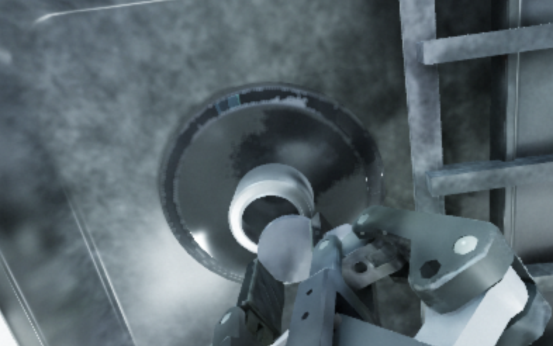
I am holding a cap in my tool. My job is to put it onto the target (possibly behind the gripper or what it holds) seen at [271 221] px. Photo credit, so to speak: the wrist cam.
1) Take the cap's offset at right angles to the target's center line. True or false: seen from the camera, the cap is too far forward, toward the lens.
False

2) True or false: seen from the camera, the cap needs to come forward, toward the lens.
True

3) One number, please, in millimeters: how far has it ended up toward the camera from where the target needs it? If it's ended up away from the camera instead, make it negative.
-10.4 mm

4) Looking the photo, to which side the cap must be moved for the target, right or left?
Left

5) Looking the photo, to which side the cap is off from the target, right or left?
Right

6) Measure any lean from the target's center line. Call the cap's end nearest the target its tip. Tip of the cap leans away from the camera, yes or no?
Yes

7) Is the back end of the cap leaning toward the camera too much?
Yes

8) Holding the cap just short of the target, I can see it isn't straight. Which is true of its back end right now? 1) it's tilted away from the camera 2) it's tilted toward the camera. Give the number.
2
